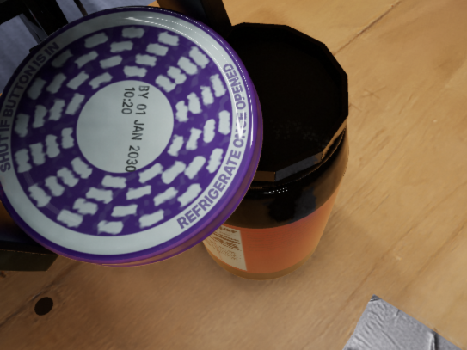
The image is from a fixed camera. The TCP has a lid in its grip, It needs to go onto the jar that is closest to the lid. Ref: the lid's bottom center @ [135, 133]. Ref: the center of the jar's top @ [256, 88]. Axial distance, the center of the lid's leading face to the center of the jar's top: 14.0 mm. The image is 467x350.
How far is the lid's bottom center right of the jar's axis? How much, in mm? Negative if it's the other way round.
-36.8

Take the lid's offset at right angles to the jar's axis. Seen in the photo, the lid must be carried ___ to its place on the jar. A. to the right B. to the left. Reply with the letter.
A

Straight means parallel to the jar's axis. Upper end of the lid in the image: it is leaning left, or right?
left

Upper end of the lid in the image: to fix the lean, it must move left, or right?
right

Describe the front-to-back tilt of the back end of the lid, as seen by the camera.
Leaning toward the camera

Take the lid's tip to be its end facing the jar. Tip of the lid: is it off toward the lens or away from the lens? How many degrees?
Away from the lens, 12.8°

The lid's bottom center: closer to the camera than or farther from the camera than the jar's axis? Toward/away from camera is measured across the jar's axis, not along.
Closer
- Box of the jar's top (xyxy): [164, 22, 348, 170]
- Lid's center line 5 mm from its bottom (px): [128, 127]
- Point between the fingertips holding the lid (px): [135, 134]
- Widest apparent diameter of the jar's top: 185 px
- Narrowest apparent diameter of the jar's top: 148 px
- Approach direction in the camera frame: [-0.01, 0.50, 0.87]
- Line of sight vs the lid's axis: 27.1°
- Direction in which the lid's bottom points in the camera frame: [0.04, 0.27, 0.96]
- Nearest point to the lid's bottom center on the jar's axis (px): [255, 59]
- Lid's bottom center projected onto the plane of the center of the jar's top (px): [149, 158]
